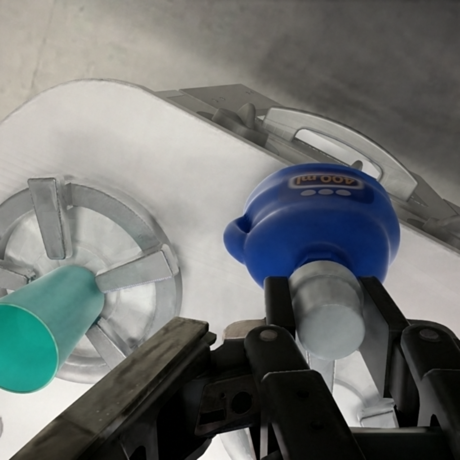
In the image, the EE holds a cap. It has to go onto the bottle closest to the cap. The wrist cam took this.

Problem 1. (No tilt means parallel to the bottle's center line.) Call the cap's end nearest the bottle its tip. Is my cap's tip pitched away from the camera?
No.

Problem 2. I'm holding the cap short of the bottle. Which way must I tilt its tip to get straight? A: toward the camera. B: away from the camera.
B

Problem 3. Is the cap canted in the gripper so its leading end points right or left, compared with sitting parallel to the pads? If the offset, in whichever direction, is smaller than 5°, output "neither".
neither

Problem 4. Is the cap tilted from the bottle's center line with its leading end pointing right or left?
left

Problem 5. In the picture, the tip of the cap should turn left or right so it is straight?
right
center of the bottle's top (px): [320, 283]
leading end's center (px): [321, 295]
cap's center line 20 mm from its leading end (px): [329, 326]
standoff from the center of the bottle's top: 10.4 mm
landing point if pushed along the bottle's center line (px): [321, 283]
